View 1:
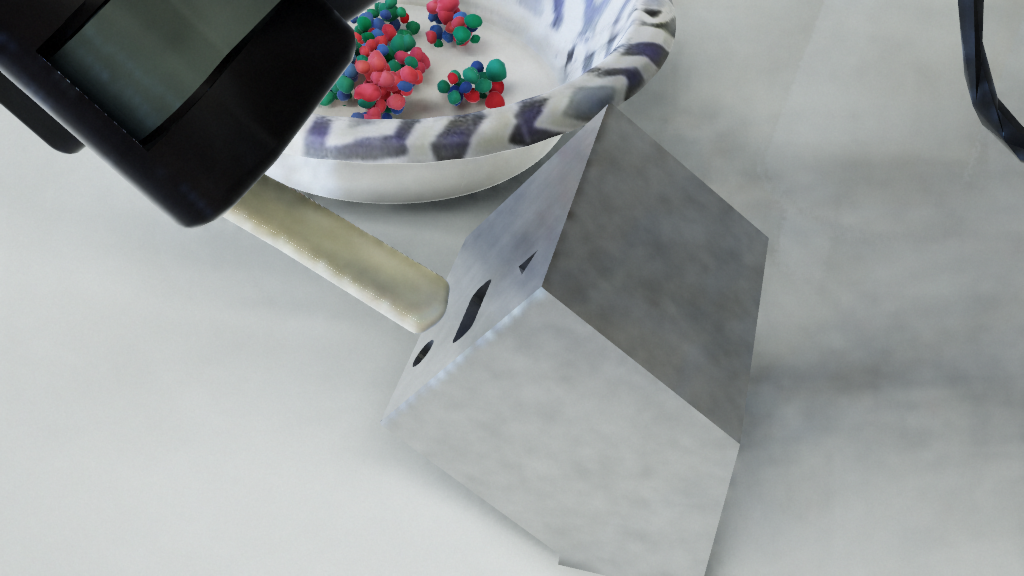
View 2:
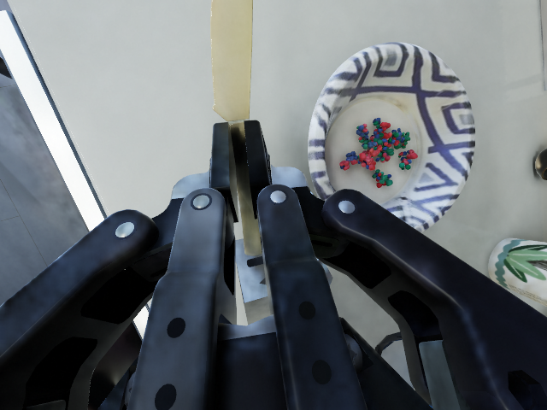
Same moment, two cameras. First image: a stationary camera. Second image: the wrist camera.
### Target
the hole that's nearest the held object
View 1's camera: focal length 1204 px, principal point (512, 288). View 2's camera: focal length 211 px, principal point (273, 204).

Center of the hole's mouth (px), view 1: (472, 310)
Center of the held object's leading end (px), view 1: (444, 313)
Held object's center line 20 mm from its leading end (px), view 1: (342, 251)
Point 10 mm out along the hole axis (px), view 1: (426, 274)
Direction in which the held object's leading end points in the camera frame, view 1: [0.85, 0.52, 0.13]
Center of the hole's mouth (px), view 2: (257, 261)
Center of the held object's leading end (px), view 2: (254, 254)
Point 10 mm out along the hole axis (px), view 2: (257, 252)
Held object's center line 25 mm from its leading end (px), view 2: (251, 224)
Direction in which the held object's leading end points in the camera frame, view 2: [0.02, 0.84, 0.55]
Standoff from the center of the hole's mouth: 3.2 mm
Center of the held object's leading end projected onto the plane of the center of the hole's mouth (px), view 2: (254, 257)
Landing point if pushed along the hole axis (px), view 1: (459, 325)
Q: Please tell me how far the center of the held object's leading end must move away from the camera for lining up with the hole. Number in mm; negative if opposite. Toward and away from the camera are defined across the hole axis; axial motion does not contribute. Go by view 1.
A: -0.9
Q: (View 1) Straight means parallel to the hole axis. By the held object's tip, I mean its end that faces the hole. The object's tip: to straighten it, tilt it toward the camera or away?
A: Away, by 7°.
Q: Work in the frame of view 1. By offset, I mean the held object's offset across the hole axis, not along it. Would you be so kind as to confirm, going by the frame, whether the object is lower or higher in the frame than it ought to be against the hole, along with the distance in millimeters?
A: Lower, 3.3 mm
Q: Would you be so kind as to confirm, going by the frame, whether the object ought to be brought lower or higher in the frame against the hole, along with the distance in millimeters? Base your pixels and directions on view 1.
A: Higher, 3.3 mm
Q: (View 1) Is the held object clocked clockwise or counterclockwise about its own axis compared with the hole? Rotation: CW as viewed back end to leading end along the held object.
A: Clockwise
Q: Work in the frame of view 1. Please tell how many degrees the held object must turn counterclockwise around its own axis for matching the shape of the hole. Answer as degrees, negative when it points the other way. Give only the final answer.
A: 11
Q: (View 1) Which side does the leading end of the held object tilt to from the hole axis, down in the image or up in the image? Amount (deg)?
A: 6 degrees up
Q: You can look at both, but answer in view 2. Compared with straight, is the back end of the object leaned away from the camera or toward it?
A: Away from the camera
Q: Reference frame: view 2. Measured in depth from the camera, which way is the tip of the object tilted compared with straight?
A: Toward the camera
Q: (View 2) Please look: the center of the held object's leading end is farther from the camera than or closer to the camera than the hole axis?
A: Farther
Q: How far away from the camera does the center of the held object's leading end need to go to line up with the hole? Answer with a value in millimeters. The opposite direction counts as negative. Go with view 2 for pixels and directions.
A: -2.7
